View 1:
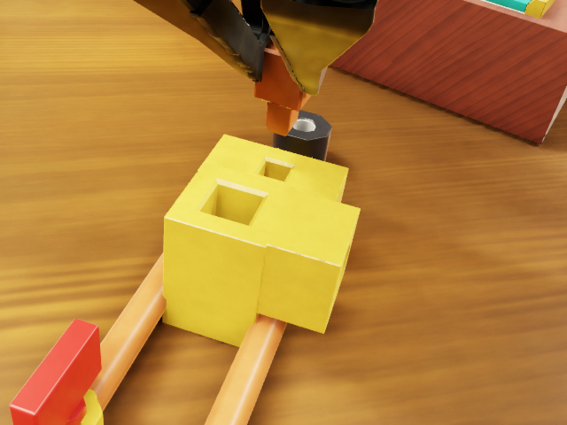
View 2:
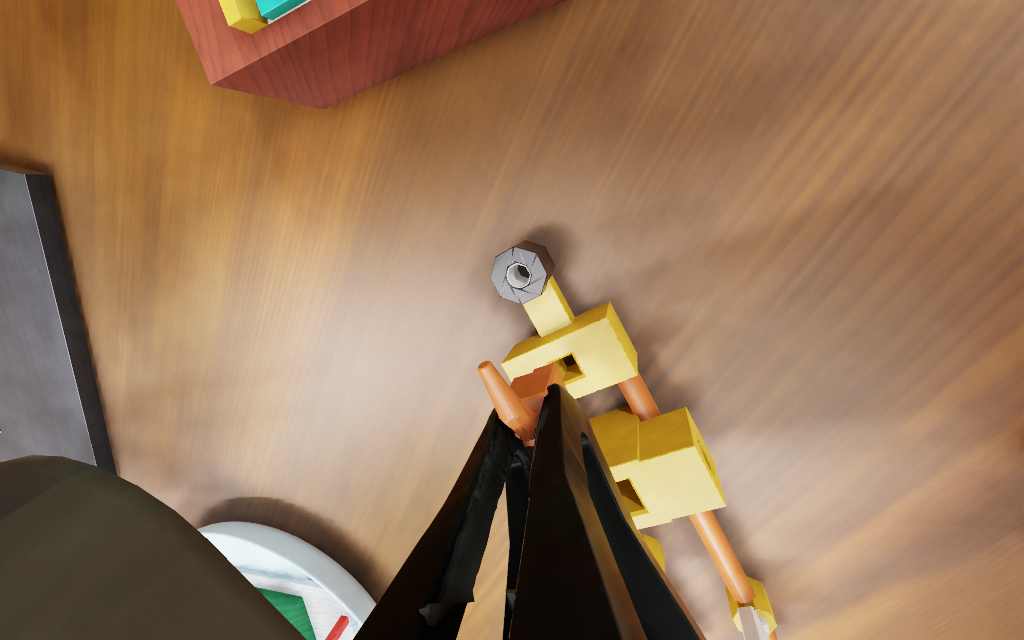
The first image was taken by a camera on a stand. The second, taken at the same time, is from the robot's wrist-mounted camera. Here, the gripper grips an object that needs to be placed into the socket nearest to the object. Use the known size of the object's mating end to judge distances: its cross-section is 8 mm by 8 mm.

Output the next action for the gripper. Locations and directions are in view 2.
Swing the object's back end 2 degrees to the left, pivoting on its leading end. Twist it 5 degrees anticlockwise, as seen from its back end. Move the object 4.9 mm to the right and 2.6 mm further from the camera. Then push it straight in.
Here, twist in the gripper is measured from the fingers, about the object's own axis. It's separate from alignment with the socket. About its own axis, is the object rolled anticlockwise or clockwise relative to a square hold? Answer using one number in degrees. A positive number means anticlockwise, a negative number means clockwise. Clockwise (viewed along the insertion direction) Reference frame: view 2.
-4
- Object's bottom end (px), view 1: [280, 129]
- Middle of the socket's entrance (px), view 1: [275, 169]
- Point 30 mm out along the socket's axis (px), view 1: [287, 85]
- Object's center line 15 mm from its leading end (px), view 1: [285, 88]
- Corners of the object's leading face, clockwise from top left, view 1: [274, 121], [294, 127], [286, 138], [266, 131]
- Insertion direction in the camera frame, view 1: [-0.13, 0.77, 0.62]
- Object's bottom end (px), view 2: [550, 371]
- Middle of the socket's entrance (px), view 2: [566, 369]
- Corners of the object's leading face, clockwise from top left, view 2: [537, 366], [555, 360], [563, 377], [545, 383]
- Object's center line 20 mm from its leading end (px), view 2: [539, 403]
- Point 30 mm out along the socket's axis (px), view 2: [551, 411]
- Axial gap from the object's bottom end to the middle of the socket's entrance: 11.4 mm
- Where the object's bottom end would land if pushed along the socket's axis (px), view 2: [555, 358]
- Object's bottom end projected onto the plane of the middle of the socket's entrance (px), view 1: [276, 159]
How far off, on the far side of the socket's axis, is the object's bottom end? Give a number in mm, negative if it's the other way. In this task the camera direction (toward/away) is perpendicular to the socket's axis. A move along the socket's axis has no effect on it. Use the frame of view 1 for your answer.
5.6
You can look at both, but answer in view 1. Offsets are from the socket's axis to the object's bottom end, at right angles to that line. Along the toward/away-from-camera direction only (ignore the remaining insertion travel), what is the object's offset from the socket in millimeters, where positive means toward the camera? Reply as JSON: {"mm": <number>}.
{"mm": -5.6}
